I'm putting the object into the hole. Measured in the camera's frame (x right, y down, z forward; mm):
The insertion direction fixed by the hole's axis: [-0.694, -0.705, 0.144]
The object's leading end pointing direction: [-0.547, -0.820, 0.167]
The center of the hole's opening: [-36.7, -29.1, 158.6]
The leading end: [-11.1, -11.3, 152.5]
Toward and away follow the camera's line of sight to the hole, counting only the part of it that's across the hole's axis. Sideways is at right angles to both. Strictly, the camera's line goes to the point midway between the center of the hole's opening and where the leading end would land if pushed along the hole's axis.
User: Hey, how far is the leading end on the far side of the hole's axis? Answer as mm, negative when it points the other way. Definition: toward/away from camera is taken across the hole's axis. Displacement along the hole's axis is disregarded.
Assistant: -1.8
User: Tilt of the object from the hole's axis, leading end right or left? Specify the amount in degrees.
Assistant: right, 11 degrees
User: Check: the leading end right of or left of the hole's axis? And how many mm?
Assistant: right, 5.7 mm
